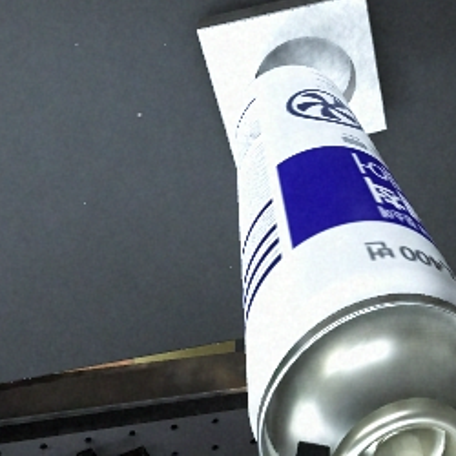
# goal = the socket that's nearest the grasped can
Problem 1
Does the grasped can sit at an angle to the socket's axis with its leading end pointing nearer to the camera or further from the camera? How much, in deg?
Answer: 7° further
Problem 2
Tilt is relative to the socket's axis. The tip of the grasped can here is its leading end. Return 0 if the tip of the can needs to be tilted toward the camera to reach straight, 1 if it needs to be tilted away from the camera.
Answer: 0
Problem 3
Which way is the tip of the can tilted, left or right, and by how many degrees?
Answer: Left, 3 degrees
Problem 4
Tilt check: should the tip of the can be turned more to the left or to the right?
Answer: right
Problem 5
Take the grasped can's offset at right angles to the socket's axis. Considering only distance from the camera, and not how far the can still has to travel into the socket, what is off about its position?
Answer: It is too close to the camera
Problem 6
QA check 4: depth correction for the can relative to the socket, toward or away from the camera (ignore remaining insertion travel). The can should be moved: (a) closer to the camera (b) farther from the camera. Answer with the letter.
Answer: b
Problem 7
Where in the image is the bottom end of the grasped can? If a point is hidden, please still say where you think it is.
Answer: (290, 114)
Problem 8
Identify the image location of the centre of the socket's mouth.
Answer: (306, 84)
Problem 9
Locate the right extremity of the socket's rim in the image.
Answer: (355, 72)
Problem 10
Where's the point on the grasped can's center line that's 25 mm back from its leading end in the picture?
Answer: (296, 134)
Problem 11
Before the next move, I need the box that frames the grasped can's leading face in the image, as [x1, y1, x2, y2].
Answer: [236, 63, 341, 163]
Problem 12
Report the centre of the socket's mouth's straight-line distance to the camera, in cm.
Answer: 31.7 cm
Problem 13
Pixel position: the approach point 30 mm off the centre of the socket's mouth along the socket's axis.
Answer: (312, 109)
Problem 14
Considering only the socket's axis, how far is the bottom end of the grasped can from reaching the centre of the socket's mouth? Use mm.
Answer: 35.8 mm
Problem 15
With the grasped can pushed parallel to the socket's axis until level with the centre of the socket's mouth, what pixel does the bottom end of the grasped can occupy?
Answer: (284, 83)
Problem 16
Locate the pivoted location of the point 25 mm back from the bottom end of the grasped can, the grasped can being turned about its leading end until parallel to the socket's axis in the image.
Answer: (294, 140)
